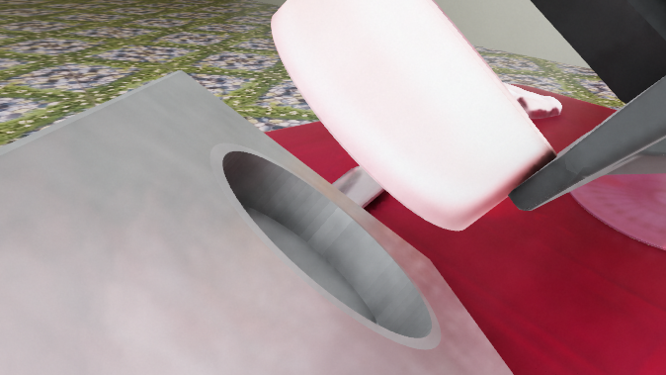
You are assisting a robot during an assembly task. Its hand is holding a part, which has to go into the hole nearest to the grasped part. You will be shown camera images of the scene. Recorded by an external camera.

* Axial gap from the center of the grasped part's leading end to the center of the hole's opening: 21 mm
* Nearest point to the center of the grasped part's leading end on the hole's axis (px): (411, 149)
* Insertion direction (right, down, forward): [-0.66, 0.75, -0.01]
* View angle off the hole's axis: 76 degrees
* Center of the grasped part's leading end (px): (379, 119)
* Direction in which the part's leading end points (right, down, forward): [-0.74, 0.62, 0.25]
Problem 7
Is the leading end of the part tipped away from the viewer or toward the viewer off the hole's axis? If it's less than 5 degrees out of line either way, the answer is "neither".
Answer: Away
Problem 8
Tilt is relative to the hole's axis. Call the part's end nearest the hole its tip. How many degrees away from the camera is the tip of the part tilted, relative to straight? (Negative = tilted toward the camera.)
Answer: 15°
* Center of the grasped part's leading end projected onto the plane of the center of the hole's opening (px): (295, 214)
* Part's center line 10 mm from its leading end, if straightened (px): (419, 74)
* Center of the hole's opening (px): (334, 236)
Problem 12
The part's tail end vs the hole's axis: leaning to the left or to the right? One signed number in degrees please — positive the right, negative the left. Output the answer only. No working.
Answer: 8
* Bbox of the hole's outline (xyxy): [222, 151, 431, 338]
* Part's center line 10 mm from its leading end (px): (425, 79)
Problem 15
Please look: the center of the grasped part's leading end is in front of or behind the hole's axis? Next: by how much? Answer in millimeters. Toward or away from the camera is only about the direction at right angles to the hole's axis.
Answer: In front, 6 mm
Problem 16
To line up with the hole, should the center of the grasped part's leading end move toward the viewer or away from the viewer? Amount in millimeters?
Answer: Away, 6 mm
